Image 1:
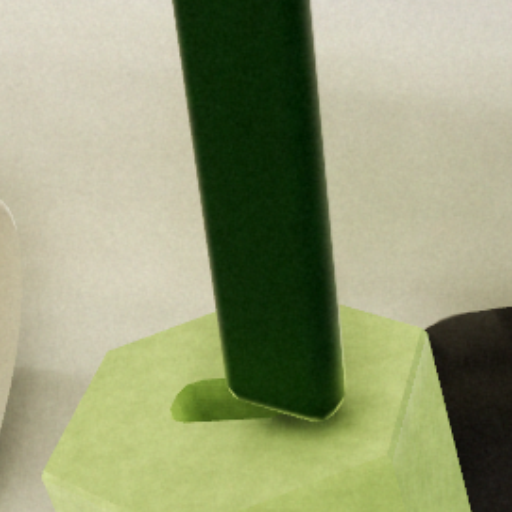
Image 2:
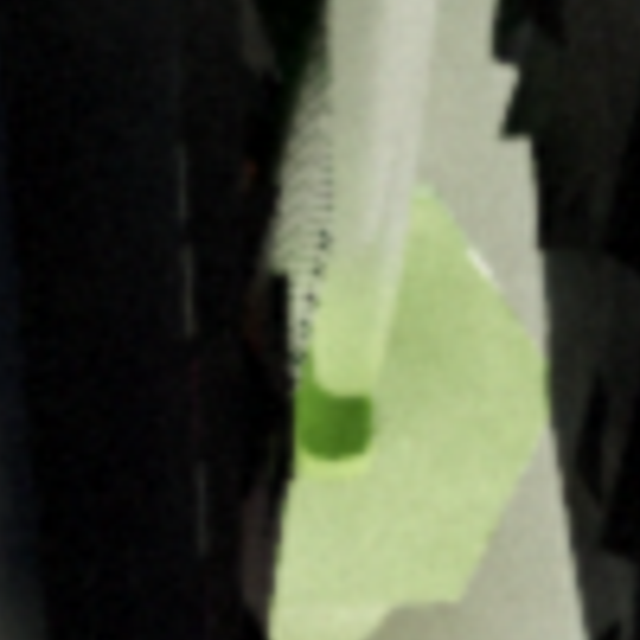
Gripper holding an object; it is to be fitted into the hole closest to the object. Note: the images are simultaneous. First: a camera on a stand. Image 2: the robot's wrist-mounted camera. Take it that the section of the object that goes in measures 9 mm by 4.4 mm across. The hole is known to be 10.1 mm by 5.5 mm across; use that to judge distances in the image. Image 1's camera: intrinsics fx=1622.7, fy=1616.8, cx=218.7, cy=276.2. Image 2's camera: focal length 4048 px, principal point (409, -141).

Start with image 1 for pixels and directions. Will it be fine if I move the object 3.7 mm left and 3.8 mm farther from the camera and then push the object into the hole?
No. Tilt the object's back end 8 deg left and 5 deg farther from the camera, pivoting on its leading end. Turn it 17 deg counterclockwise, as seen from its back end. Then make that move, and slide it straight in.
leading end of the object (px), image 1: (287, 401)
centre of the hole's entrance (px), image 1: (234, 398)
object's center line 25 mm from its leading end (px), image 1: (252, 100)
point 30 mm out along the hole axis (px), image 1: (119, 42)
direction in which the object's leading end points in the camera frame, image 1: [0.11, 0.83, 0.55]
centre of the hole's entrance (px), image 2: (331, 405)
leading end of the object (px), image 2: (355, 331)
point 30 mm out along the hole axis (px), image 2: (325, 448)
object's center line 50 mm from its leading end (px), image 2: (359, 245)
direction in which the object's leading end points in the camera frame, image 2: [-0.02, 0.21, 0.98]
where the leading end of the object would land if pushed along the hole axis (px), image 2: (355, 330)
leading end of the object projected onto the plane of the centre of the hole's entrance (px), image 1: (290, 410)
